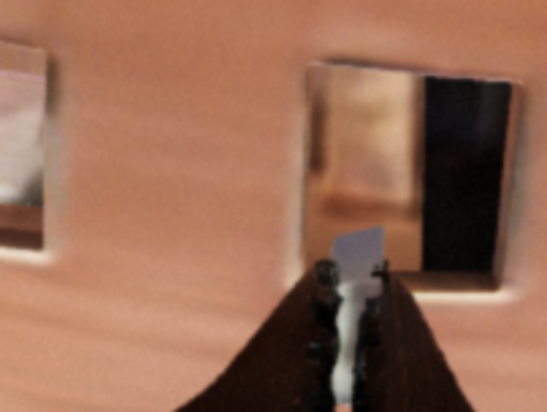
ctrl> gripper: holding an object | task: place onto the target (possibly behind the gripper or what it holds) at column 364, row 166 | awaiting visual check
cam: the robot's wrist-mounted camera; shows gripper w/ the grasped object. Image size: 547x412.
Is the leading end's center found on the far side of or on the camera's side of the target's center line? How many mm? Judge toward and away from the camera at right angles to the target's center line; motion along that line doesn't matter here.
far side, 8 mm
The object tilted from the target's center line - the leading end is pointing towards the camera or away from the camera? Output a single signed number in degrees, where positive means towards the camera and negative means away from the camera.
+11.7
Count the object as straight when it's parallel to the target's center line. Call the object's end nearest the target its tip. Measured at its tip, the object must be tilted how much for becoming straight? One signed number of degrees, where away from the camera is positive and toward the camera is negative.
+11.7°
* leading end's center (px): (354, 285)
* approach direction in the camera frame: [0.03, -0.08, 1.00]
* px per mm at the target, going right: 6.3
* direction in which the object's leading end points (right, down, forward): [0.05, -0.28, 0.96]
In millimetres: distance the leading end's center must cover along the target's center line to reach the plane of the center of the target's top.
Unclear when looking along the axis: roughly 26 to 40 mm. A side view would settle it.
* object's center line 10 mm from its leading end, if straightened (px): (351, 318)
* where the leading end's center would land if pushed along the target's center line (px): (361, 212)
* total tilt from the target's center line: 11.7°
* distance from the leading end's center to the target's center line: 8 mm
